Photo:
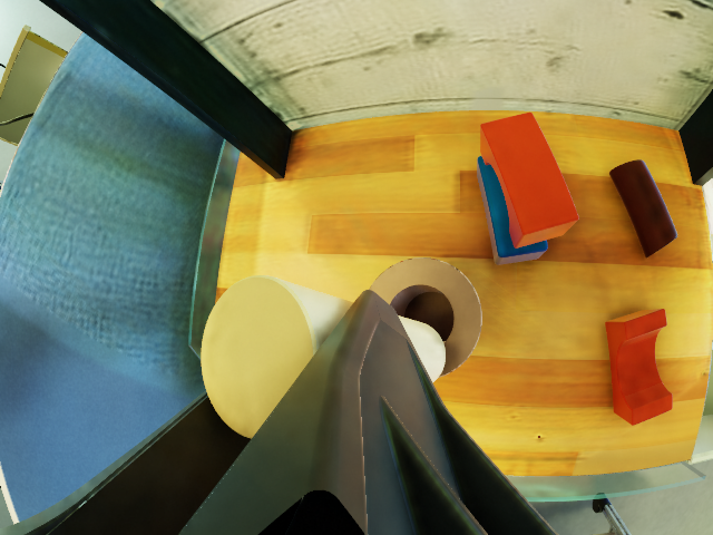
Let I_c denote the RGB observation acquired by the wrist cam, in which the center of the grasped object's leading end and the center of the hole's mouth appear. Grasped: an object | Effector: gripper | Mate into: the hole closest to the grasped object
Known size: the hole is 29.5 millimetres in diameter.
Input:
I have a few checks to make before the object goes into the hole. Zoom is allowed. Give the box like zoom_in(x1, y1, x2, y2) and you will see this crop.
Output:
zoom_in(200, 225, 510, 535)
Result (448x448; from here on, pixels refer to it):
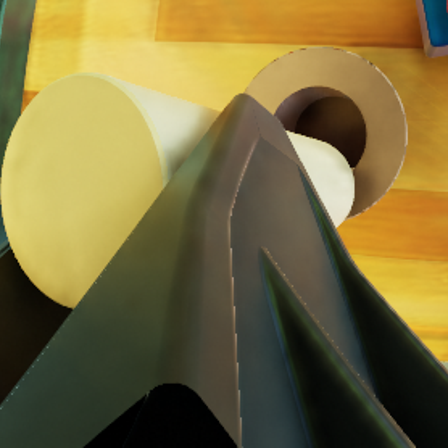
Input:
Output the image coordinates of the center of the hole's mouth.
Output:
(316, 135)
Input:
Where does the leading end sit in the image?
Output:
(305, 189)
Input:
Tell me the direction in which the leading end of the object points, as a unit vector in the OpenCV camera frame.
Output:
[0.46, 0.24, 0.85]
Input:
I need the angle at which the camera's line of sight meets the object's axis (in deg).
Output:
18°
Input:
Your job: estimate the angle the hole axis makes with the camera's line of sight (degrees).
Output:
9°
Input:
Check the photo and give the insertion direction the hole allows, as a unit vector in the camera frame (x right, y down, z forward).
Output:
[0.35, 0.15, 0.93]
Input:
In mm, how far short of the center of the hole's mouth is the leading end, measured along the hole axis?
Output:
Hard to tell from nearly end-on: probably 0 to 14 mm. A look from the side would help.
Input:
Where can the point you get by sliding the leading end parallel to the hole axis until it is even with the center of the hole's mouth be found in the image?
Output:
(309, 187)
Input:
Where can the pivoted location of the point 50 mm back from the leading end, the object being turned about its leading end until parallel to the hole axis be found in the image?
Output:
(256, 220)
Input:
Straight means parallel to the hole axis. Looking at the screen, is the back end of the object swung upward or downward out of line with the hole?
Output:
upward
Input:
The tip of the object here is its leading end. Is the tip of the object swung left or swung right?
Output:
It's swung right.
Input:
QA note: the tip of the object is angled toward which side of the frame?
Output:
Right
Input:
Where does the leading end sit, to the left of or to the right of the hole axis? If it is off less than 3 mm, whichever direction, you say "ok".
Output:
ok
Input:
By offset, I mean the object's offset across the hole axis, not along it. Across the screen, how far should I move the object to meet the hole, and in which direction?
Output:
2.4 mm to the right
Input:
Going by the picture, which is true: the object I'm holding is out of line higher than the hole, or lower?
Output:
lower
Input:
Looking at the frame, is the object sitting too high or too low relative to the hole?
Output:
Too low
